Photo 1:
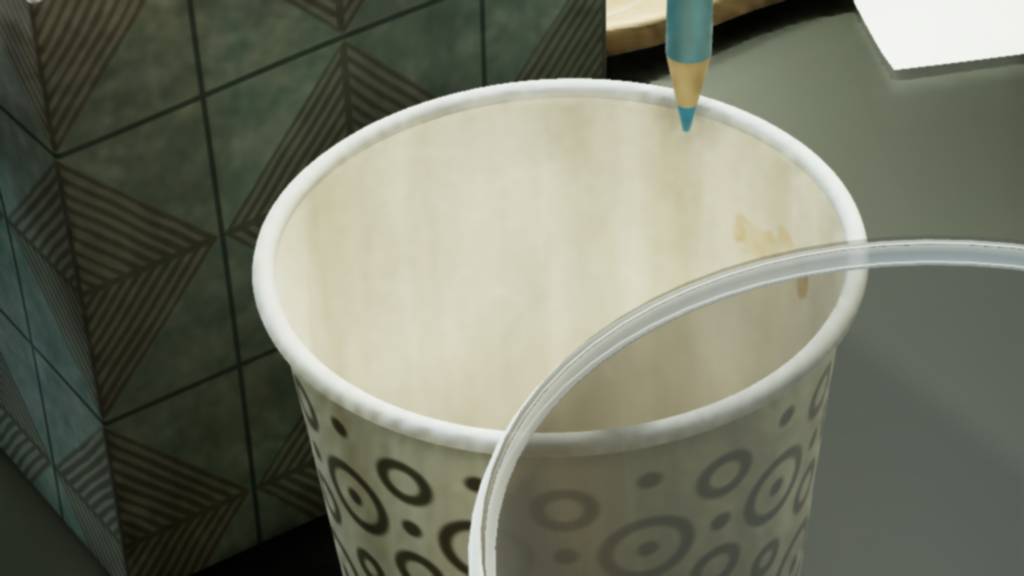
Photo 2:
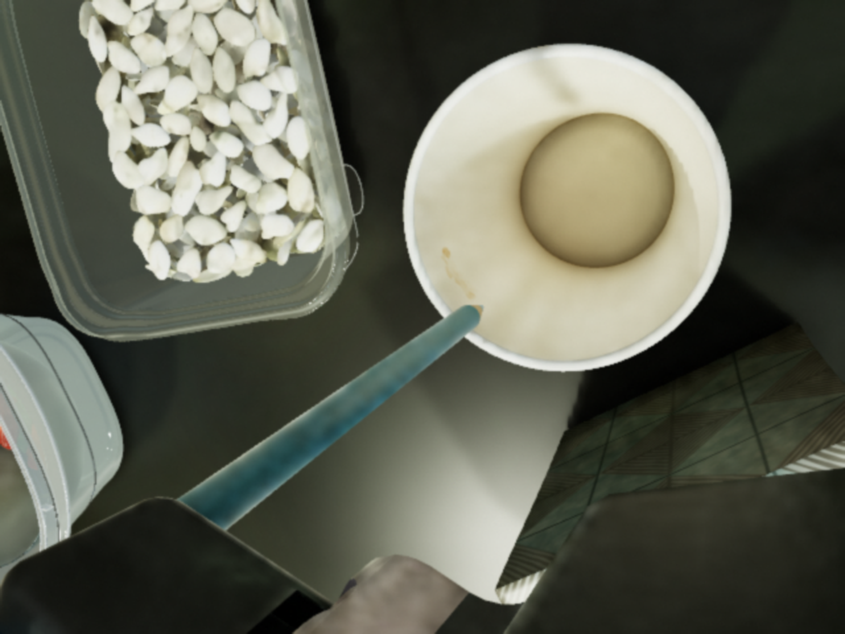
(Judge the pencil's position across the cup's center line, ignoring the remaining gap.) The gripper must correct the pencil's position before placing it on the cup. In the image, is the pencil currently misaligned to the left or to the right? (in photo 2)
To the left

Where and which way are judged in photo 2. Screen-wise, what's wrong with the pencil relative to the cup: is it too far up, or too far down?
It's too far down on the screen.

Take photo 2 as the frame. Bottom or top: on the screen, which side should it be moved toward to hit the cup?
top
